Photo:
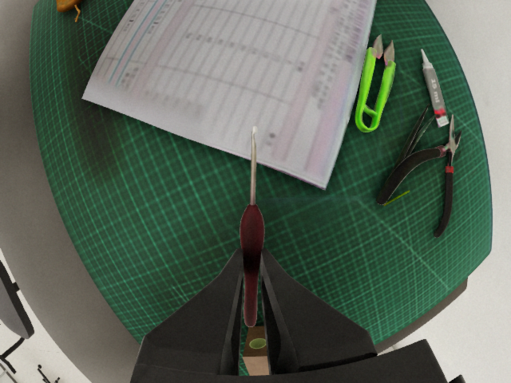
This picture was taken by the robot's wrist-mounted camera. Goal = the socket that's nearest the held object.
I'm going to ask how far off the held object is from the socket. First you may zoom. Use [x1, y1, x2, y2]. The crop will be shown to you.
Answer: [210, 270, 310, 370]
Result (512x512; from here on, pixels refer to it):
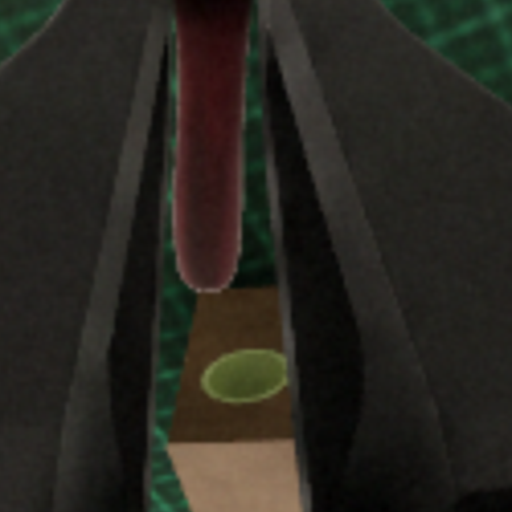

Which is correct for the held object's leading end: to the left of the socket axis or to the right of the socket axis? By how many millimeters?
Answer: Left, 1.6 mm

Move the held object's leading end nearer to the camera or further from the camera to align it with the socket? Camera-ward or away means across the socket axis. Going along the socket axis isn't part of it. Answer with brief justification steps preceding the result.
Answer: Leading end at x=207, y=281, socket at x=246, y=375
Gap along the axis ≈ 26.3 mm
Pushed straight in, it lands at x=241, y=394
Its miss has a component of 16.7 px nearer to the camera
Scale that way ≈ 4.36 px/mm
Offset = 16.7 / 4.36 = 3.8 mm
Answer: Further

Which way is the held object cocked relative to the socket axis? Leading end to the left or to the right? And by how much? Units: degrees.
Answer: Left, 9°

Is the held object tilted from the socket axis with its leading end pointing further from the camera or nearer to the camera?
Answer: Further

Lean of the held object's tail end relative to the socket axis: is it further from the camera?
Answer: No
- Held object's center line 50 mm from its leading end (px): x=211, y=56
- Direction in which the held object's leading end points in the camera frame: [-0.03, 0.91, 0.41]
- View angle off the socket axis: 43°
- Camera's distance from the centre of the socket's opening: 19.2 cm
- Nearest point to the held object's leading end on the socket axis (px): x=213, y=262
